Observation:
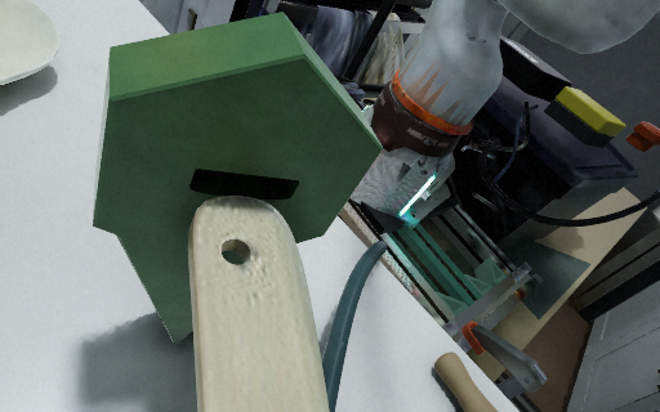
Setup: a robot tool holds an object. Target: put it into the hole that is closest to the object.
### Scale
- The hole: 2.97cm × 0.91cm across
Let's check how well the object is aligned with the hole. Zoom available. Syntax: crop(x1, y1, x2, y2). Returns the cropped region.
crop(70, 32, 450, 412)
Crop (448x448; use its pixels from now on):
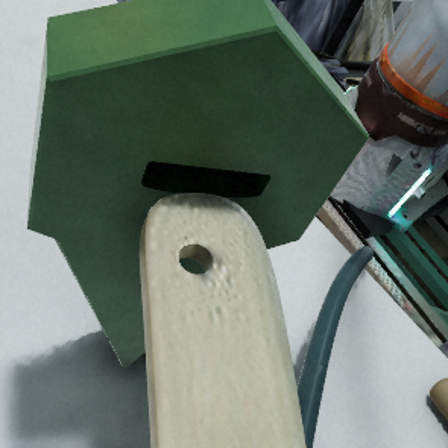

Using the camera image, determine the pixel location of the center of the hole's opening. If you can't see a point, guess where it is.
[208, 182]

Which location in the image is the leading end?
[198, 199]

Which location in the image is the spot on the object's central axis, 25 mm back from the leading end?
[211, 296]

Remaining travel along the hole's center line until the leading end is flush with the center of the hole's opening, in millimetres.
2.0 mm

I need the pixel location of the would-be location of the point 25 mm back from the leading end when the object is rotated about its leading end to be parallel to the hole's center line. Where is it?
[220, 289]

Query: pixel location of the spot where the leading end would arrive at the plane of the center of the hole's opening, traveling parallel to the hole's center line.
[197, 192]

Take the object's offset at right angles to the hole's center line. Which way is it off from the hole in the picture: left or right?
Left

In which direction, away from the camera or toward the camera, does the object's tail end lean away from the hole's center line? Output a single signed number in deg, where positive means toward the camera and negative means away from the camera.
-4

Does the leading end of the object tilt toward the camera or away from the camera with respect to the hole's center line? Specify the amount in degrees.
4° toward

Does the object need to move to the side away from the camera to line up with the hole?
No

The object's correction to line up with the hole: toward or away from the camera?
Toward

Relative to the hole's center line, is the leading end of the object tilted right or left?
Right
